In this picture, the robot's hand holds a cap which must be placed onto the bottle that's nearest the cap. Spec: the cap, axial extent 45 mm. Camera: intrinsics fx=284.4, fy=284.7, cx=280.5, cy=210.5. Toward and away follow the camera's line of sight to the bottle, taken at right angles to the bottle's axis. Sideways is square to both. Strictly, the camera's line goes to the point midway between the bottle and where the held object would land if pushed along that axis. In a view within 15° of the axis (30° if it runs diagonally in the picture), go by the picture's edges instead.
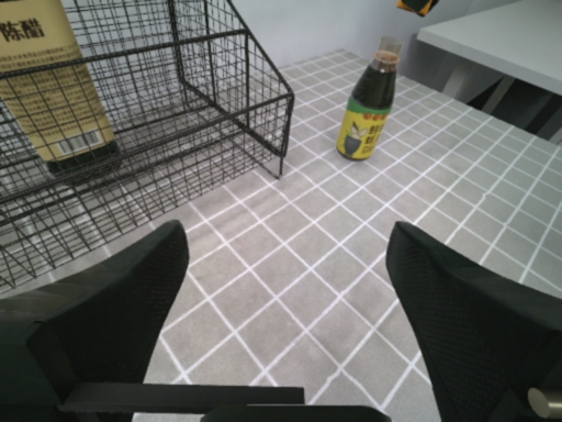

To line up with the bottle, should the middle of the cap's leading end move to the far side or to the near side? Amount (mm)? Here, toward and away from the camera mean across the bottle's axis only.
Hard to tell from this view: somewhere between 0.0 mm and 15.0 mm to the far side. A closer look or another angle would help.

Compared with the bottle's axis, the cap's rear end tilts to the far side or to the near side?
far side

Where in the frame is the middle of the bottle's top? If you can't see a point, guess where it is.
[387, 54]

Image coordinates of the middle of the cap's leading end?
[410, 10]

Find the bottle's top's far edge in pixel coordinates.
[388, 50]

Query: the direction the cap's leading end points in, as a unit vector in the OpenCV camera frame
[-0.23, 0.78, 0.58]

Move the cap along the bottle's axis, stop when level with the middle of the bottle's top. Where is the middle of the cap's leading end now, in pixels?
[393, 56]
